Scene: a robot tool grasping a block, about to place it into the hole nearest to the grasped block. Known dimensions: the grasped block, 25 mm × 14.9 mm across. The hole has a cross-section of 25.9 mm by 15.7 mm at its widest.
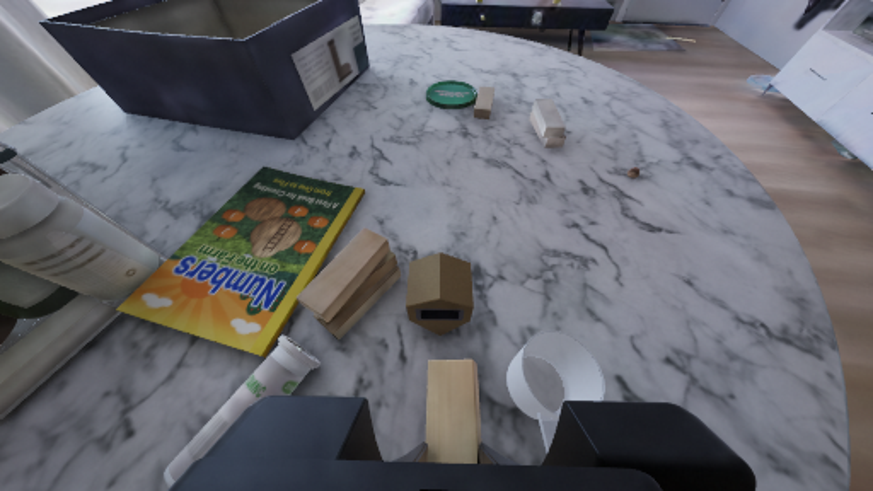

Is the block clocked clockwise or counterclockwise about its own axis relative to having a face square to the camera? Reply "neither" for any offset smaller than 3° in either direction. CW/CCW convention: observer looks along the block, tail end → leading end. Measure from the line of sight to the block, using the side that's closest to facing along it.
counterclockwise
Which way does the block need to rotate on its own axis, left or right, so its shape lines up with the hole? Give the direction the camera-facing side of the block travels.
right
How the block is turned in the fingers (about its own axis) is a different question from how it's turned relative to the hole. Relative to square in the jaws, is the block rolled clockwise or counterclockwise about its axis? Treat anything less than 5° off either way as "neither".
counterclockwise
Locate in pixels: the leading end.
(452, 361)
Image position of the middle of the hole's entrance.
(439, 314)
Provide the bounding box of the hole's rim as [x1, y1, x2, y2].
[419, 310, 459, 319]
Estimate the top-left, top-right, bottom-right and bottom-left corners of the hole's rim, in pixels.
(419, 310), (459, 310), (458, 319), (421, 319)
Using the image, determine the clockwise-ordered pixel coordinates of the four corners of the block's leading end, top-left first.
(427, 360), (473, 359), (477, 363), (435, 364)
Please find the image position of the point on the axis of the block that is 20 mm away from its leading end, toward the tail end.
(453, 403)
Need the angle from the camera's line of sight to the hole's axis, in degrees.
69
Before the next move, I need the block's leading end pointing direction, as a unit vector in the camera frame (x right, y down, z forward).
[0.02, -0.85, 0.52]
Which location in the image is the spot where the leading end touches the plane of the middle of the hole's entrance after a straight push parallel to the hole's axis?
(451, 307)
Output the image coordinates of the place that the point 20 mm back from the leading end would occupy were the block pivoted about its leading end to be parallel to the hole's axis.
(453, 403)
